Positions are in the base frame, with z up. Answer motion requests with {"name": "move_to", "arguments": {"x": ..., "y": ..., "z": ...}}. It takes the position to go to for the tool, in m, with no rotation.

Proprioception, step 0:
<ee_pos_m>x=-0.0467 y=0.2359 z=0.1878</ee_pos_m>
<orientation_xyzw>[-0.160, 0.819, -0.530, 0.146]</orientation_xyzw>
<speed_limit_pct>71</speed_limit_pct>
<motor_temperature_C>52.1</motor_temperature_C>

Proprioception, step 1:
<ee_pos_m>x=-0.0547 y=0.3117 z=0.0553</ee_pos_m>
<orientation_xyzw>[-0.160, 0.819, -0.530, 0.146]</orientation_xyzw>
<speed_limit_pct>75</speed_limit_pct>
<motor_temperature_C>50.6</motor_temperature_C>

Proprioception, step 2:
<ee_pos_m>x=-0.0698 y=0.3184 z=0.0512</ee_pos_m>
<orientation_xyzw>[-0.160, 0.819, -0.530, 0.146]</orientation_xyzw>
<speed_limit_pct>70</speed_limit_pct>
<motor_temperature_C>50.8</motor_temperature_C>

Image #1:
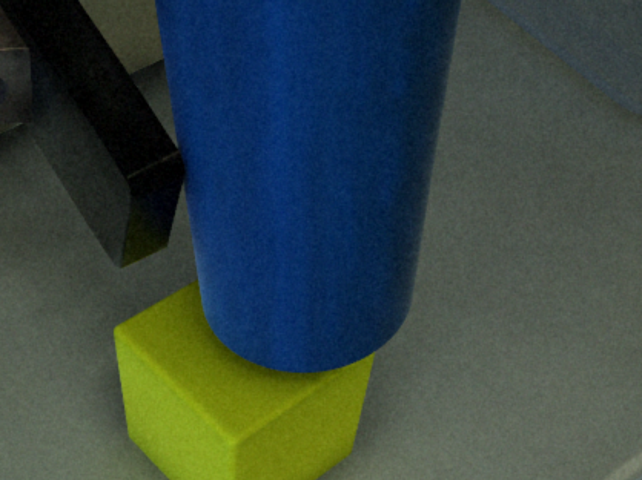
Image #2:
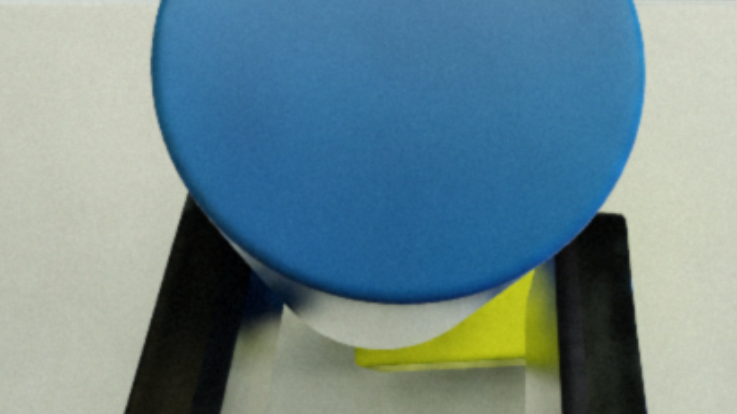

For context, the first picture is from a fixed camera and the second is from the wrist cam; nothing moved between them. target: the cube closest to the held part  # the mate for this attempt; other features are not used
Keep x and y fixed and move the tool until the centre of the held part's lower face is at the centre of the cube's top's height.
{"name": "move_to", "arguments": {"x": -0.0698, "y": 0.3184, "z": 0.0463}}
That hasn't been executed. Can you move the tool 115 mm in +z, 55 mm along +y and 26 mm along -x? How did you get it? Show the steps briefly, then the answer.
Now at x=-0.0698 y=0.3184 z=0.0512
Move by x=-0.0260 y=0.0550 z=0.1150
x: -0.0698 - 0.0260 = -0.0958
y: 0.3184 + 0.0550 = 0.3734
z: 0.0512 + 0.1150 = 0.1662
Answer: {"name": "move_to", "arguments": {"x": -0.0958, "y": 0.3734, "z": 0.1662}}
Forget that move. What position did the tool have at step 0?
x=-0.0467 y=0.2359 z=0.1878
